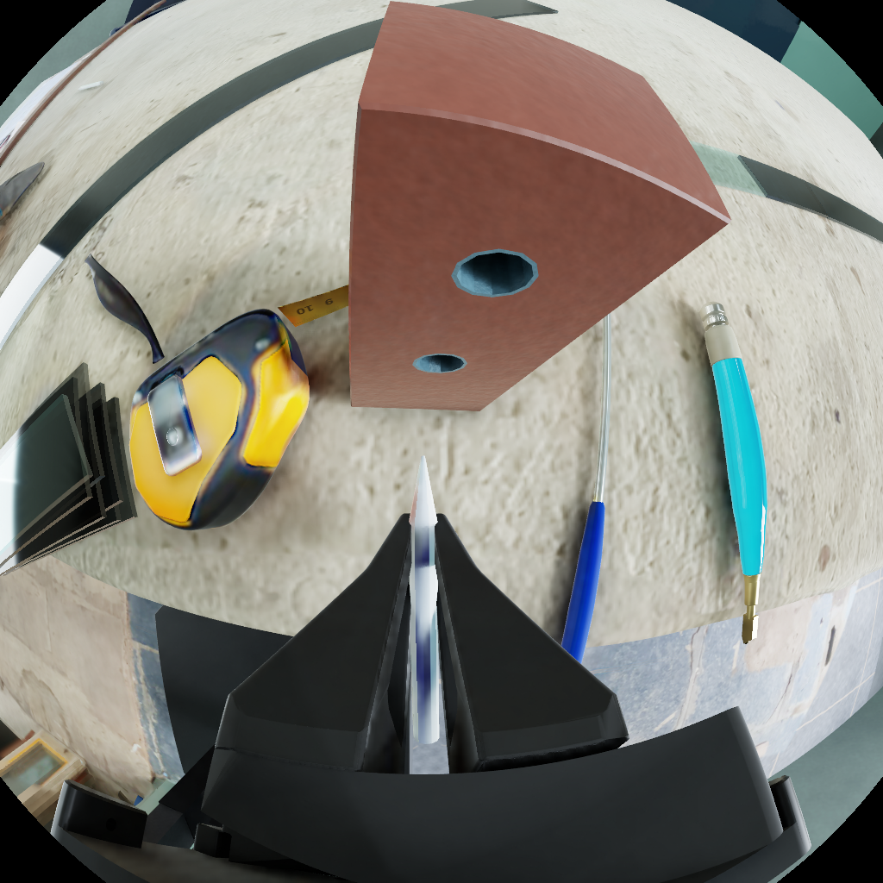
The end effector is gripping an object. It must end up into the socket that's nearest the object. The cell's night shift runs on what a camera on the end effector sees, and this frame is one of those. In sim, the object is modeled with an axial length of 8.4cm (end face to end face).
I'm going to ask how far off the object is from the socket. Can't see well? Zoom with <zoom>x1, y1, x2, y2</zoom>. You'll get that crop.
<zoom>260, 320, 560, 620</zoom>
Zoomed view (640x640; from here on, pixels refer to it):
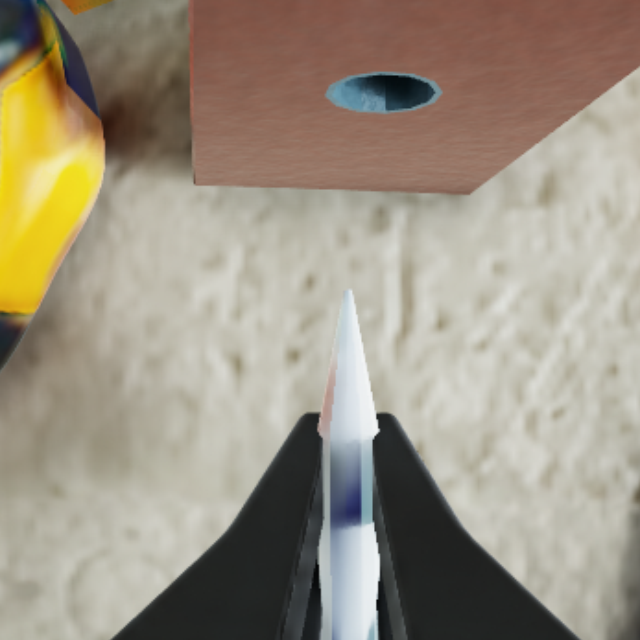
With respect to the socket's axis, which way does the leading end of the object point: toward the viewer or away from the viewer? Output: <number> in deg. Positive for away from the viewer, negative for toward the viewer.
0
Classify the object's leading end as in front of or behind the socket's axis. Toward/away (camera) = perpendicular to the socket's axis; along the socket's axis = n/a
Behind
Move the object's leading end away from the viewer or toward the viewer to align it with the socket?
Toward
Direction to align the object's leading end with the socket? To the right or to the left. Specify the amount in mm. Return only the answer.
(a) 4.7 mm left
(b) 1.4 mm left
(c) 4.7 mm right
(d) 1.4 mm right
c
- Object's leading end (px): x=347, y=290
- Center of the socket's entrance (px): x=383, y=93
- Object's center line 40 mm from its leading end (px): x=349, y=604
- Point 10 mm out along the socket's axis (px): x=385, y=171
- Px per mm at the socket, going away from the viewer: 2.9
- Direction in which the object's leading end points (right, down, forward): [-0.01, -0.99, 0.16]
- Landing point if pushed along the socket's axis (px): x=346, y=113
